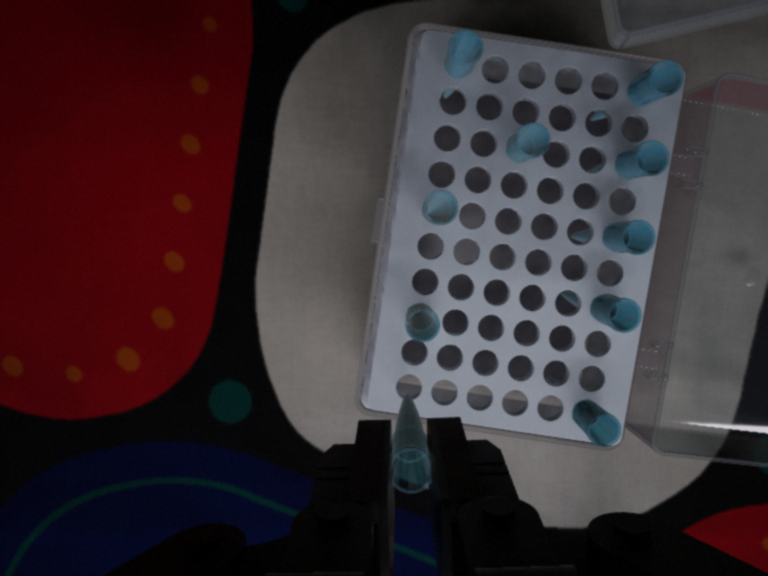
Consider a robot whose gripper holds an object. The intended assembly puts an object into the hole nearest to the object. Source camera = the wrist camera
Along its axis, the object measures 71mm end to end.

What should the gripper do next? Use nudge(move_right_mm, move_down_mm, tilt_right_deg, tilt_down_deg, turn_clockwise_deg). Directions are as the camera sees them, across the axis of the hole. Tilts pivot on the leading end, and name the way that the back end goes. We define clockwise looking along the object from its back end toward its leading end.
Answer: nudge(0.6, -1.8, 1, 1, 0)

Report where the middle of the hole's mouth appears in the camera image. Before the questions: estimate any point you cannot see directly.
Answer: (409, 386)

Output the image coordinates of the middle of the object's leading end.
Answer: (407, 396)

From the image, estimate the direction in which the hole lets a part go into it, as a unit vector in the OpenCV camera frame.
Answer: [0.01, -0.08, 1.00]

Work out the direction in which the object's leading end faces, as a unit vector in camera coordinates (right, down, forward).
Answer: [0.02, -0.06, 1.00]

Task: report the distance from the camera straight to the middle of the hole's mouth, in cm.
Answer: 22.2 cm

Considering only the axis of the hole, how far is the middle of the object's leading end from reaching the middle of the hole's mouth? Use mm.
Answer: Hard to tell from nearly end-on: probably 0 to 23 mm. A side view would help.

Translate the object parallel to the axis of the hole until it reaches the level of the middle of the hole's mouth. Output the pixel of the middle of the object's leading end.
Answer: (407, 392)

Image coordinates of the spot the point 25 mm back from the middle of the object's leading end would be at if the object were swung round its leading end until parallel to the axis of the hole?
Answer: (409, 417)

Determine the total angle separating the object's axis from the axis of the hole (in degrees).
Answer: 1
